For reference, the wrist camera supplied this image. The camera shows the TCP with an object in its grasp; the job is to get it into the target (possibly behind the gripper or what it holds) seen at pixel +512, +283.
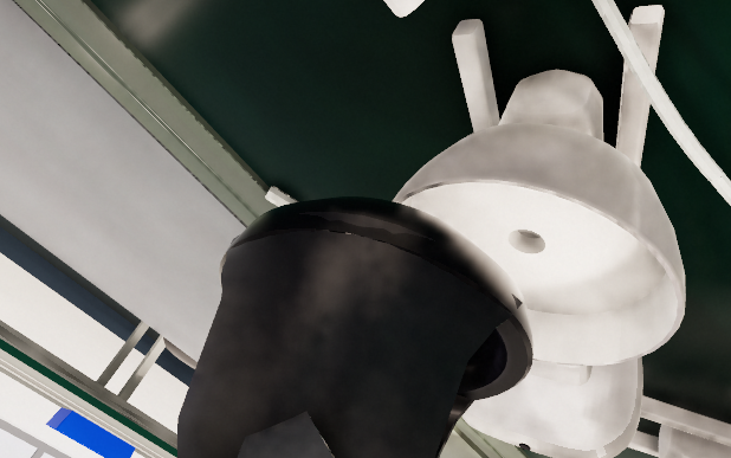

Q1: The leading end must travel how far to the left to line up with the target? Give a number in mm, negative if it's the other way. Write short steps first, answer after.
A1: Leading end at (385, 271), target at (512, 283)
Gap along the axis ≈ 17.1 mm
Pushed straight in, it lands at (406, 228)
Its miss has a component of 119.1 px to the left
Scale that way ≈ 3.3 px/mm
Offset = 119.1 / 3.3 = 36.1 mm
=> -36.1
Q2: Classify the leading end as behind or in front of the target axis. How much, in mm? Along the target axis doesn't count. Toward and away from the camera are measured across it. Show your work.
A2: Leading end at (385, 271), target at (512, 283)
Gap along the axis ≈ 17.1 mm
Pushed straight in, it lands at (406, 228)
Its miss has a component of 13.2 px toward the viewer
Scale that way ≈ 1.85 px/mm
Offset = 13.2 / 1.85 = 7.1 mm
=> in front, 7.1 mm
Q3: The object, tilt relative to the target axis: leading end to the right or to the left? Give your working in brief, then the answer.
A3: Leading end at (385, 271)
50 mm back along its center line: (330, 442)
If it were straight, that would be at (307, 433)
The difference has a component of 25.2 px to the right
At about 4.18 px/mm, that's 25.2 / 4.18 = 6.0 mm
Its back end leans asin(6.0 / 50) = 7° that way, so its leading end points to the left
=> left
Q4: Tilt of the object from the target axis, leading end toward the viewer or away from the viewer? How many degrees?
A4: away, 1 degree
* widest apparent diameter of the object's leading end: 231 px
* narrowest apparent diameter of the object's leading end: 124 px
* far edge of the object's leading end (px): (376, 321)
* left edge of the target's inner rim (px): (382, 232)
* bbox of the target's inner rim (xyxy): [383, 182, 676, 359]
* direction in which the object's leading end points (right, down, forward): [0.29, -0.76, 0.58]
